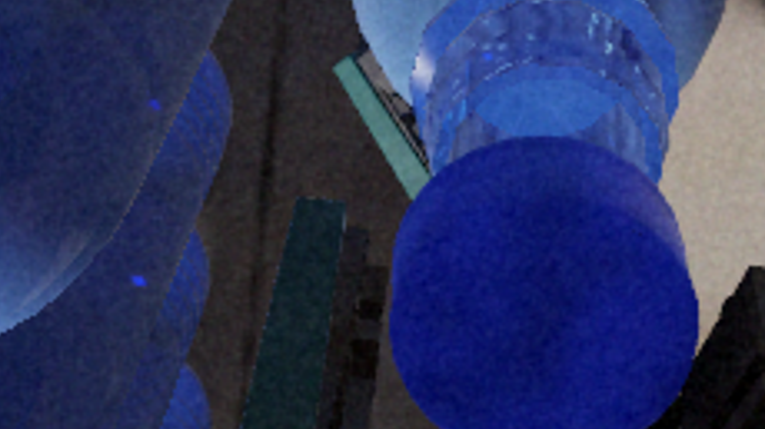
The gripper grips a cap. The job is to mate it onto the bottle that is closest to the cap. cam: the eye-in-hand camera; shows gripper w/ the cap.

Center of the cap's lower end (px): [538, 268]
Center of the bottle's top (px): [547, 165]
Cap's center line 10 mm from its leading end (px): [543, 322]
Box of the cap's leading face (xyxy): [393, 135, 684, 388]
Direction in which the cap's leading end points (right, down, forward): [0.01, -0.42, 0.91]
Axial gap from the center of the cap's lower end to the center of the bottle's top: 11 mm
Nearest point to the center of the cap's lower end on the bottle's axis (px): [549, 225]
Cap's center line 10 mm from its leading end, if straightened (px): [539, 334]
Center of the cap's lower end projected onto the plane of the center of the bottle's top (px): [536, 206]
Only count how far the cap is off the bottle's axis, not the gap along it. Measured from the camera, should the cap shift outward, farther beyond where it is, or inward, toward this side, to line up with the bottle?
Inward
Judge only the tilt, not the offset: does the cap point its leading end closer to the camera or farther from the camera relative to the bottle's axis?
Farther
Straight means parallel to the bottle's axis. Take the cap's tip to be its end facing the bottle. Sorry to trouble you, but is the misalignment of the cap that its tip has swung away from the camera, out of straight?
Yes
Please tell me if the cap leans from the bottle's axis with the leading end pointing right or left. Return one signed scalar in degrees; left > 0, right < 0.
+2
